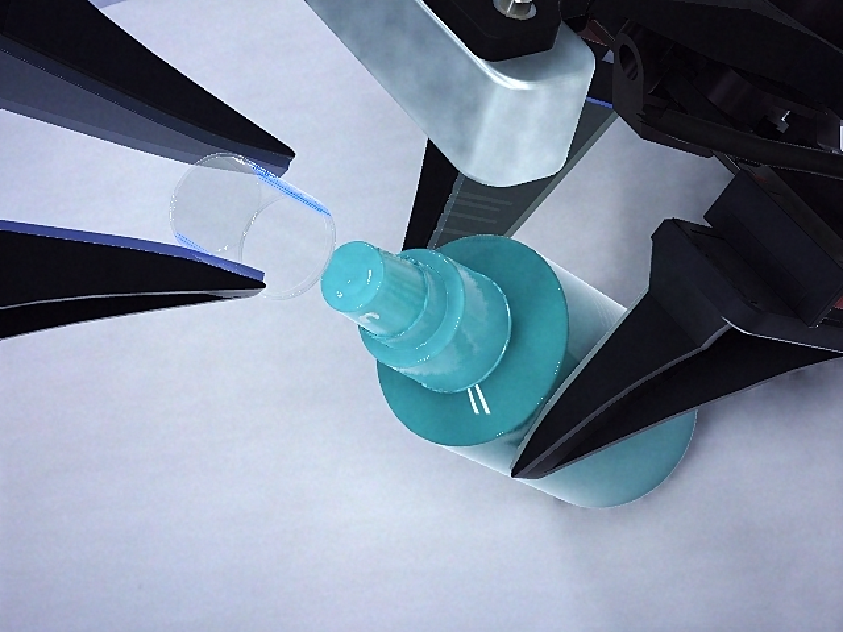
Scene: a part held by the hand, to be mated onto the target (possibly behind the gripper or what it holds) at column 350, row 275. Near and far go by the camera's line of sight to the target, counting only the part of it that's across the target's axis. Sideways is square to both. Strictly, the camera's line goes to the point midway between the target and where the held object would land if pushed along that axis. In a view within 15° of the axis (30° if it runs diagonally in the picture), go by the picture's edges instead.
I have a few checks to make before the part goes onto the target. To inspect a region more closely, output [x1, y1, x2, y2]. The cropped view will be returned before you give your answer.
[170, 110, 450, 390]
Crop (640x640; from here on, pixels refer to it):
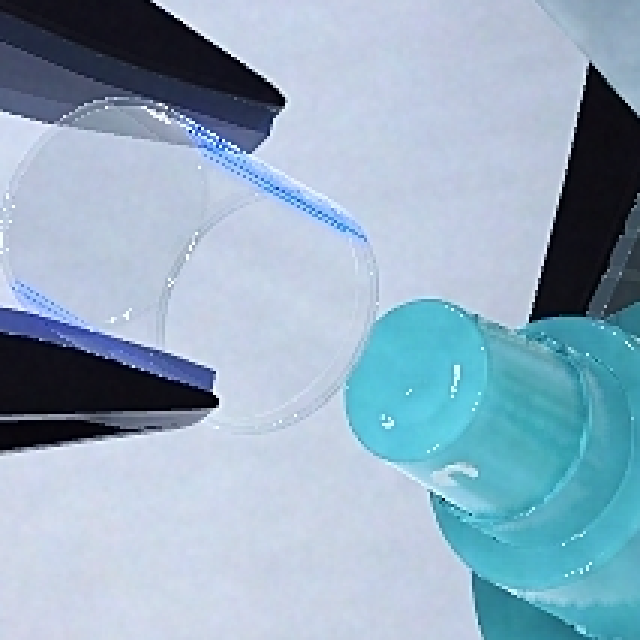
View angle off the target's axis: 37.3°
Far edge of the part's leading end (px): (178, 262)
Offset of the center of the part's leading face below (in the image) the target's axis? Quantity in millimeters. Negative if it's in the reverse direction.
0.9
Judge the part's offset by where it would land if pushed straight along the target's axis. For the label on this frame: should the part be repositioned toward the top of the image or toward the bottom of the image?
Top
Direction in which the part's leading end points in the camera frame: [0.46, 0.27, 0.85]
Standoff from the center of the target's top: 24.8 mm
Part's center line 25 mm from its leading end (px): (99, 213)
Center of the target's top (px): (412, 378)
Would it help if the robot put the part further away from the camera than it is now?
Yes
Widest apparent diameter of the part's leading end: 256 px
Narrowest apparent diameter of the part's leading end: 206 px
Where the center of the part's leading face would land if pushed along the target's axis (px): (430, 400)
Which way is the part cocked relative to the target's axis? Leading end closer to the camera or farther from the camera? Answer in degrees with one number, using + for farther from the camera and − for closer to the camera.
3.0
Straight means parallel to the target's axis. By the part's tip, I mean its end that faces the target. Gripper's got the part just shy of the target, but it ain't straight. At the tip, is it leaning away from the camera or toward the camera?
Away
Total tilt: 3.1°
